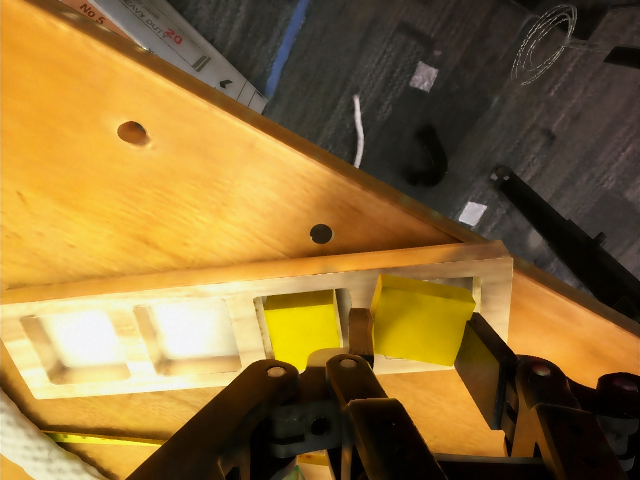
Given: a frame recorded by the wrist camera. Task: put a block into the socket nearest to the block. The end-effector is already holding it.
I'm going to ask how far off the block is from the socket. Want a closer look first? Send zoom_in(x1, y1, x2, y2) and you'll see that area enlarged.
zoom_in(280, 150, 580, 450)
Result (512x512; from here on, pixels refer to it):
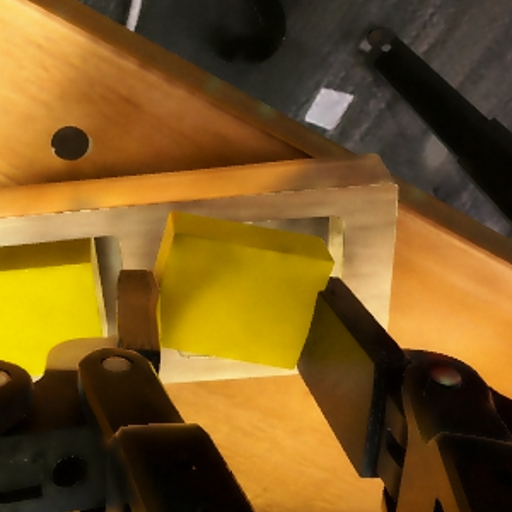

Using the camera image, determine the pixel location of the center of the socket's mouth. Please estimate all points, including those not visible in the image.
x=256, y=290

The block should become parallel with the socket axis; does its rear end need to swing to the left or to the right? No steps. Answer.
left

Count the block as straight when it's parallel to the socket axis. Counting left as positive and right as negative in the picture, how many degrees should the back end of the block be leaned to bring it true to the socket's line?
2°

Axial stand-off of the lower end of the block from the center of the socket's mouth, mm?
16.9 mm

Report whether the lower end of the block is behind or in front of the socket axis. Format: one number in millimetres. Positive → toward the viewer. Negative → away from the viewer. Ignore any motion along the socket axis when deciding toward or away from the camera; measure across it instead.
17.8

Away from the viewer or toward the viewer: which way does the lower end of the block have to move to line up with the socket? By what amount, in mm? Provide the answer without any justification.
away, 17.8 mm

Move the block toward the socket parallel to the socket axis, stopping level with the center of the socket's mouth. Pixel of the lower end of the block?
x=218, y=234

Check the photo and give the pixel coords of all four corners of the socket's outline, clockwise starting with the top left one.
x=167, y=228, x=343, y=213, x=339, y=347, x=178, y=359

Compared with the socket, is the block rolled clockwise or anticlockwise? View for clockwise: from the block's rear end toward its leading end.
clockwise

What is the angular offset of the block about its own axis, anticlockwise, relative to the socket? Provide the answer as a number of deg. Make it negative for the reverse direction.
-17

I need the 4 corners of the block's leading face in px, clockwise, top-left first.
x=167, y=208, x=321, y=236, x=286, y=342, x=140, y=316

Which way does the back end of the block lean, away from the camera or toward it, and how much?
Toward the camera, 5 degrees.

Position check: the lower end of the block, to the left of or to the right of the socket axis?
left

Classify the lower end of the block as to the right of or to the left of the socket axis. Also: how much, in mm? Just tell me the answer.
left, 5.1 mm

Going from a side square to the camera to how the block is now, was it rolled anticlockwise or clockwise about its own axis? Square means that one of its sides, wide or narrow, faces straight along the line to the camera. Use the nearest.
clockwise

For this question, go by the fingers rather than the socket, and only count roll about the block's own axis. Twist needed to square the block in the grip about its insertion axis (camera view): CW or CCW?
CCW

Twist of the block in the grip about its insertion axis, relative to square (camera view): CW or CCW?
CW

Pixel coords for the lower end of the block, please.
x=228, y=277

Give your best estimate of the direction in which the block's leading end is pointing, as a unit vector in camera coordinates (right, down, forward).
[0.03, -0.36, 0.93]

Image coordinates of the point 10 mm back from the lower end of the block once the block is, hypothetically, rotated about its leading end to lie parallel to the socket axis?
x=235, y=307

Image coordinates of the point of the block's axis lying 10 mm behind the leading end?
x=236, y=303
